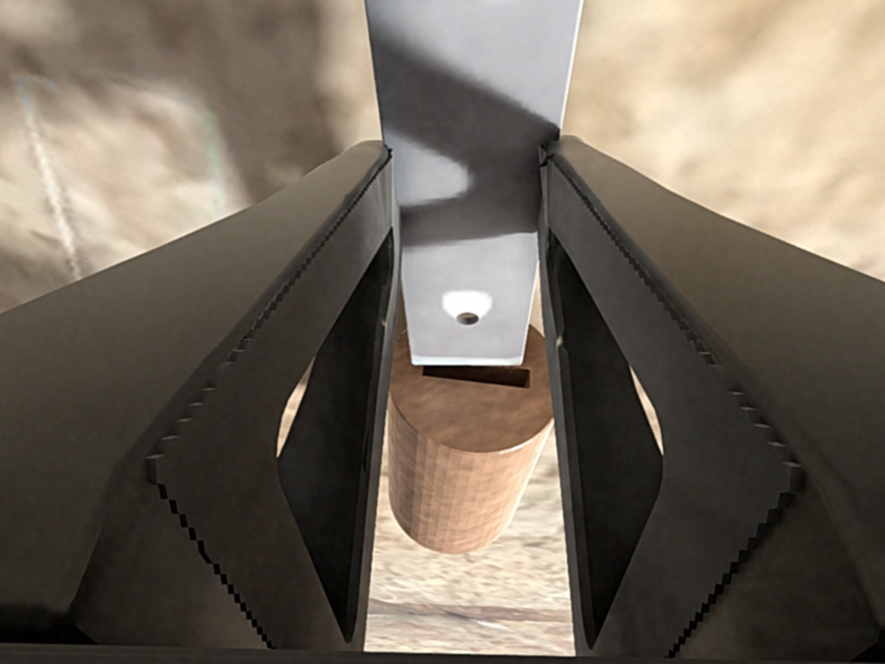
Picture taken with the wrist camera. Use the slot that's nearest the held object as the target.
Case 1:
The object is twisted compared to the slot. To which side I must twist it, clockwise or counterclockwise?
Clockwise
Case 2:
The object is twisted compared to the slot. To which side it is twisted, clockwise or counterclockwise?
Counterclockwise
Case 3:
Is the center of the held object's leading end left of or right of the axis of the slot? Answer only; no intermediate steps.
left
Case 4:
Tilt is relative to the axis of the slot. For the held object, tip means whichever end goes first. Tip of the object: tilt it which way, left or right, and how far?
4° to the left
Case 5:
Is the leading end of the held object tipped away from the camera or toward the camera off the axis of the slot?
away
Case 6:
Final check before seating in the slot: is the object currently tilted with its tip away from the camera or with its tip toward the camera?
It is tilted with its tip 5° away from the camera.
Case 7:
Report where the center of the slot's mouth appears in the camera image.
[476, 372]
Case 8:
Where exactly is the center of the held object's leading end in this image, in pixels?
[466, 357]
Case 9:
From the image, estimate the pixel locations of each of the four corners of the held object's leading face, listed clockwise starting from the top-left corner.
[412, 347], [520, 348], [521, 366], [411, 365]
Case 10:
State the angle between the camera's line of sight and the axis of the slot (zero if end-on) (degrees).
33 degrees
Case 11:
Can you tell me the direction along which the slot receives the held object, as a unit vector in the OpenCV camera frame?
[-0.06, 0.58, 0.81]
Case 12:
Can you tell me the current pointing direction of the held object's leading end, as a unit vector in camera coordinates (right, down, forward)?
[0.02, 0.53, 0.85]
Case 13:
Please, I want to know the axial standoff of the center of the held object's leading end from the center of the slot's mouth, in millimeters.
5.5 mm
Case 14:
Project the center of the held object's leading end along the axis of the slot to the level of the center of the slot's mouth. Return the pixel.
[464, 371]
